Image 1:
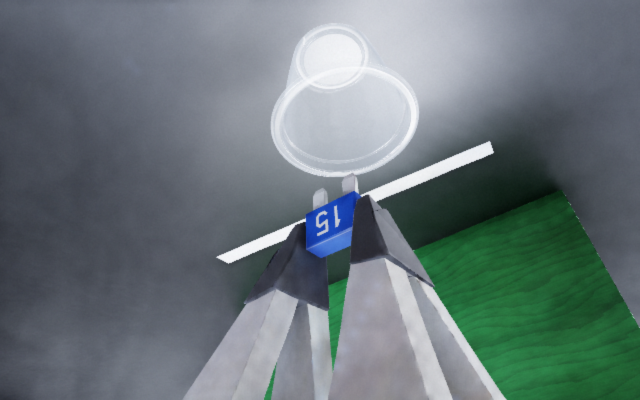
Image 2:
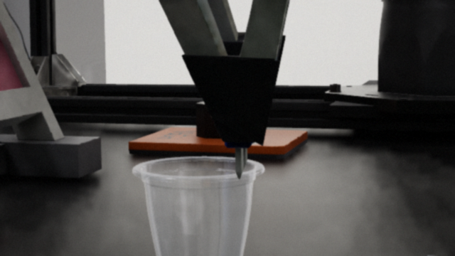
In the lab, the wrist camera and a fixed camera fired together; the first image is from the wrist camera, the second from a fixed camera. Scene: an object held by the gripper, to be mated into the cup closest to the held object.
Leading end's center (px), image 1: (334, 182)
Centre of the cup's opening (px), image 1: (345, 128)
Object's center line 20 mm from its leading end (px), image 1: (337, 233)
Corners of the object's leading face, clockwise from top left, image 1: (313, 190), (352, 170), (355, 173), (316, 192)
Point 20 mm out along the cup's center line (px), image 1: (355, 179)
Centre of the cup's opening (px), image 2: (198, 166)
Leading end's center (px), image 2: (241, 173)
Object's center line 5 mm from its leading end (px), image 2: (241, 157)
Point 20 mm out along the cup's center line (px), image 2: (197, 105)
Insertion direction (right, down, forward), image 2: [0.01, 0.99, 0.12]
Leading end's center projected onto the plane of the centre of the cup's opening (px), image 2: (241, 175)
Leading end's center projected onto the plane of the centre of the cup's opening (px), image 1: (333, 180)
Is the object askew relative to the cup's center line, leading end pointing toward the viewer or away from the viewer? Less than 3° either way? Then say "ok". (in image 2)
Away
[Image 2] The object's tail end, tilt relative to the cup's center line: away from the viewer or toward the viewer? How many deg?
Toward, 4°
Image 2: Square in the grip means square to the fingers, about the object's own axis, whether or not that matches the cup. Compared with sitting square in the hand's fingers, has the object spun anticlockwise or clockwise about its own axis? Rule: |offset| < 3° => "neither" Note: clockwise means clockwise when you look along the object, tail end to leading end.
neither
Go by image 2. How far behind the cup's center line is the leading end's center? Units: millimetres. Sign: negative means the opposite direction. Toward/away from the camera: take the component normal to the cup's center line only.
-18.4
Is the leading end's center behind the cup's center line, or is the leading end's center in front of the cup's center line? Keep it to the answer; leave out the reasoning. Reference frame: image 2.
In front
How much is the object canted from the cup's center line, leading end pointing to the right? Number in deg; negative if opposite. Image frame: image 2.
1
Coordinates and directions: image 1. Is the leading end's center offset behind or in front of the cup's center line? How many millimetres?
Behind, 22.1 mm
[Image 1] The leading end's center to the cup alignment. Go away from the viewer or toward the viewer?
Toward
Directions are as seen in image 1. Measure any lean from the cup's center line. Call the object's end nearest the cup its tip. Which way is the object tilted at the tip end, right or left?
Right
